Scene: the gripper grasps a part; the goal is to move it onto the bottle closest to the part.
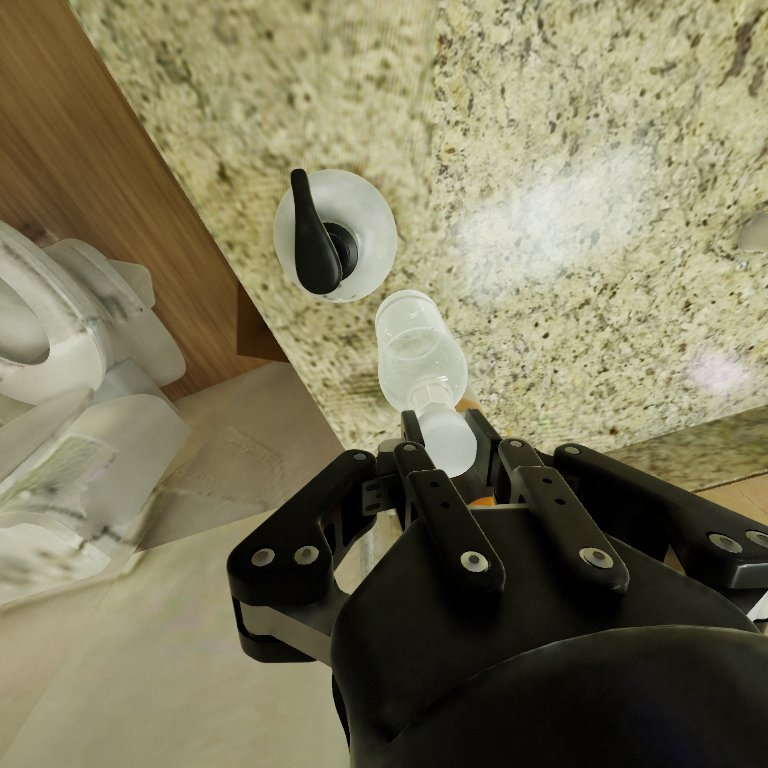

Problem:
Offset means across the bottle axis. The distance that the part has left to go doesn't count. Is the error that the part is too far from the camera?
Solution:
No
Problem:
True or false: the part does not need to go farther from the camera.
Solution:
False
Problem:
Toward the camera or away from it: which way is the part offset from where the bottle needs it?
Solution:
Toward
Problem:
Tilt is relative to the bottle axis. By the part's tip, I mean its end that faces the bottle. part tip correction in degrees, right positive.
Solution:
4
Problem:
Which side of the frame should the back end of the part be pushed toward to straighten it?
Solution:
Left
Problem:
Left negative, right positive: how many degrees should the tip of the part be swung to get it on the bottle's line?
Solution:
4°
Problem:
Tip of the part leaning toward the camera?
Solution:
No
